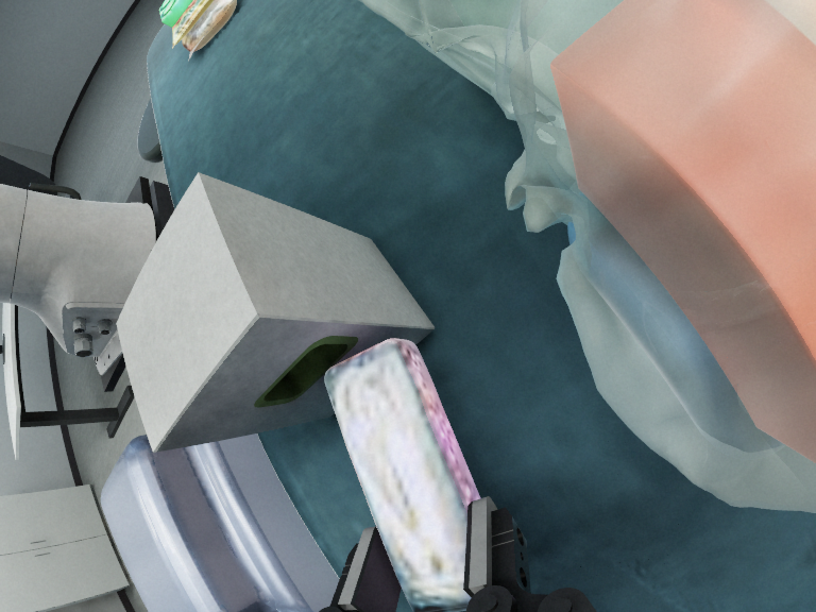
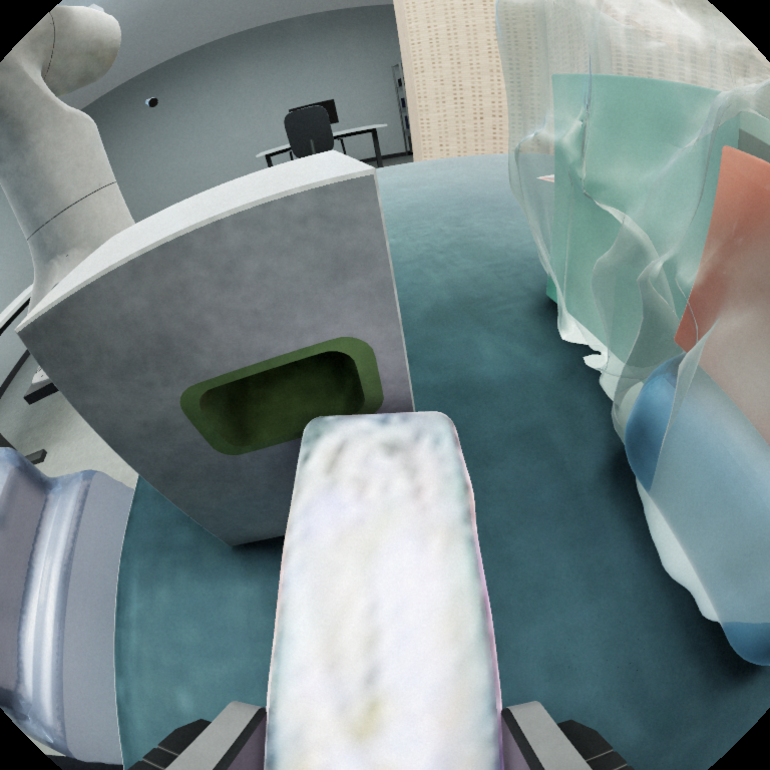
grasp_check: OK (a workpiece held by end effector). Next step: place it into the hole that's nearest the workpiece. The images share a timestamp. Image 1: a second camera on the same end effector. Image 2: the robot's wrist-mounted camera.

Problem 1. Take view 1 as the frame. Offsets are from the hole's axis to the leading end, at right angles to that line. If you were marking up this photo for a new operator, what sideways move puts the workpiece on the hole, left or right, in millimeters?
Left, 24.0 mm
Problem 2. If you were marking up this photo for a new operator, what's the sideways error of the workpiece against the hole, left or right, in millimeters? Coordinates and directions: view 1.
Right, 24.0 mm
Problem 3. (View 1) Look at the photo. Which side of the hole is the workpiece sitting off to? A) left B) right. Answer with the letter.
B
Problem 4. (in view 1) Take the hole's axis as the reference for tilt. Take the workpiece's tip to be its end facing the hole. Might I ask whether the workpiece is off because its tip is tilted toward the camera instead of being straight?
Yes
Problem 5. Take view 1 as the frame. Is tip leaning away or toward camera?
toward
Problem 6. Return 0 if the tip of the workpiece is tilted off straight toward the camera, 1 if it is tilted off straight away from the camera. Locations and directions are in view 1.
0
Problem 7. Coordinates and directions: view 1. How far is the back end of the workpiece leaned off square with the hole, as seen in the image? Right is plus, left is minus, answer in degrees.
-11°
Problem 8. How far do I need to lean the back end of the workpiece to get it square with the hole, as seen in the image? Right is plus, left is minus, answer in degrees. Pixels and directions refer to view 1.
11°
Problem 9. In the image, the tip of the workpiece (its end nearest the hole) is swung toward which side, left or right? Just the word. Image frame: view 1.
right
